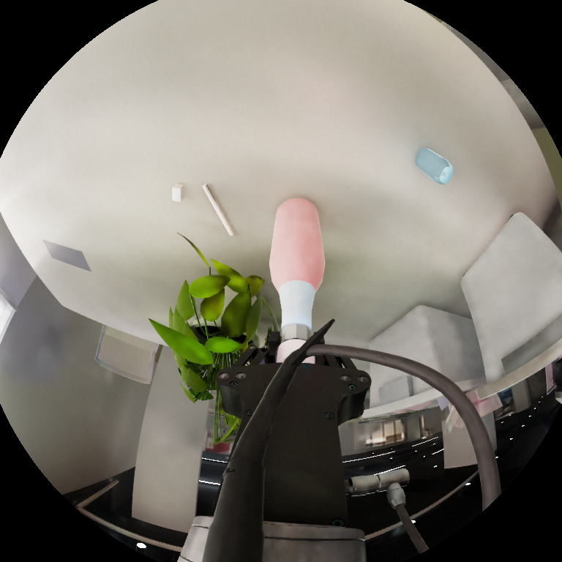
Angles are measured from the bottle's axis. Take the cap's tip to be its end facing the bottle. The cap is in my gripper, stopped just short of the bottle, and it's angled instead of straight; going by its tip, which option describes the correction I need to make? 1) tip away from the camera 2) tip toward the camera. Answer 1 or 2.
2
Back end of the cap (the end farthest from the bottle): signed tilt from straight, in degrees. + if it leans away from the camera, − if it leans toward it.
-15°
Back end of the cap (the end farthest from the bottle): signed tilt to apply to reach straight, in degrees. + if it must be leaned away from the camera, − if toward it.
15°
